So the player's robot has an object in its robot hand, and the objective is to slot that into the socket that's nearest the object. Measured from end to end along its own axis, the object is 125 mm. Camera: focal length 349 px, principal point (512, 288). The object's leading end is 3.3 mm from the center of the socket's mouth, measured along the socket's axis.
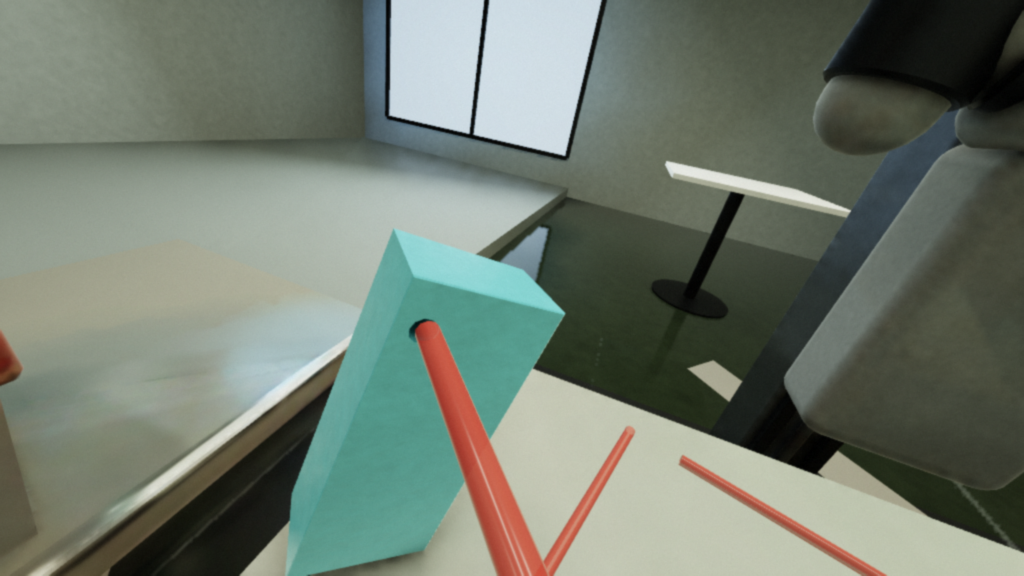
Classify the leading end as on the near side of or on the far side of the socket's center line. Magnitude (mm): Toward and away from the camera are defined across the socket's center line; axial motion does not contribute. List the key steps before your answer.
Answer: Leading end at (427, 331), socket at (423, 331)
Gap along the axis ≈ 3.3 mm
Pushed straight in, it lands at (424, 322)
Its miss has a component of 7.8 px to the near side
Scale that way ≈ 3.44 px/mm
Offset = 7.8 / 3.44 = 2.3 mm
Answer: 2.3 mm to the near side
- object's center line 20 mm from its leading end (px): (453, 398)
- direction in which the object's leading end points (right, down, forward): [-0.42, -0.51, 0.75]
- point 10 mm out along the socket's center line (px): (433, 359)
